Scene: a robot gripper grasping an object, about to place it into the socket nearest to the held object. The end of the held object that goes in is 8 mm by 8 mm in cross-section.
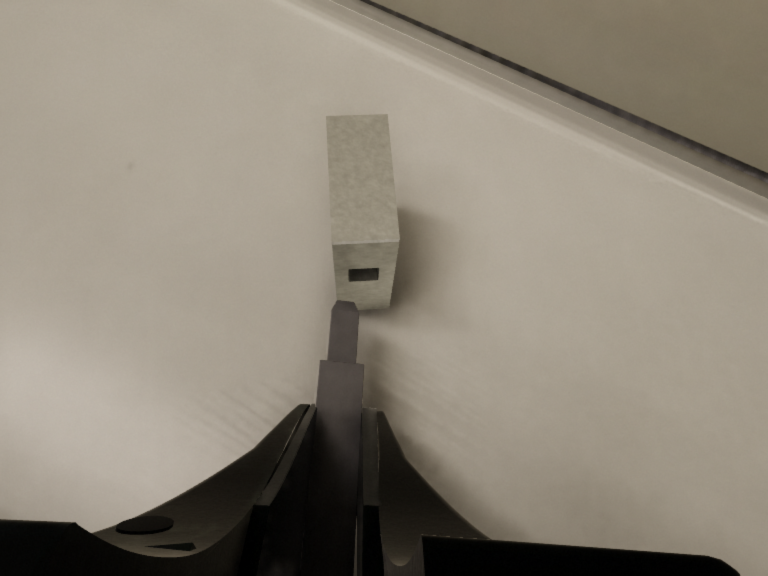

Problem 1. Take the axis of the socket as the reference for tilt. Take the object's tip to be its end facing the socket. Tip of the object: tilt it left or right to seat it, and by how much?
Left by 6.3°
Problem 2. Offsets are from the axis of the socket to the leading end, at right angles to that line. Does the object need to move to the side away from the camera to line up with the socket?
No
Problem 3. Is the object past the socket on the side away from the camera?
Yes
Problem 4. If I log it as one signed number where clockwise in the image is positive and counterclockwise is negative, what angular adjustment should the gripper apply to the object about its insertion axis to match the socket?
-8.4°
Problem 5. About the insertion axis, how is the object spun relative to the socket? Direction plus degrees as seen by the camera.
CW 8.4°
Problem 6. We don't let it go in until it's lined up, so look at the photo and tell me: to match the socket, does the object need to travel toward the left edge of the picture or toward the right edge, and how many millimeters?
Toward the right edge, 6 mm
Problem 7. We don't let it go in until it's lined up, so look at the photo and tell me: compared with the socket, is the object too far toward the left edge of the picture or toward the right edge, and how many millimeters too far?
Toward the left edge, 6 mm
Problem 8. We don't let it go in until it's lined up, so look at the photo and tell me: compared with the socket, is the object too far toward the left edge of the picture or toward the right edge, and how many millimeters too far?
Toward the left edge, 6 mm
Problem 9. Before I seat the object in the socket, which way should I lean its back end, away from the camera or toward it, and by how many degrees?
Away from the camera, by 5.8 degrees.
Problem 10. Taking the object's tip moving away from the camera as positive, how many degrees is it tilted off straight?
5.8°
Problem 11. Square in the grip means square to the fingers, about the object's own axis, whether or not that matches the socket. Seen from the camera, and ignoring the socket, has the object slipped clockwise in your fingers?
Yes
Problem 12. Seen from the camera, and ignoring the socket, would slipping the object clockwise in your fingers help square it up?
No
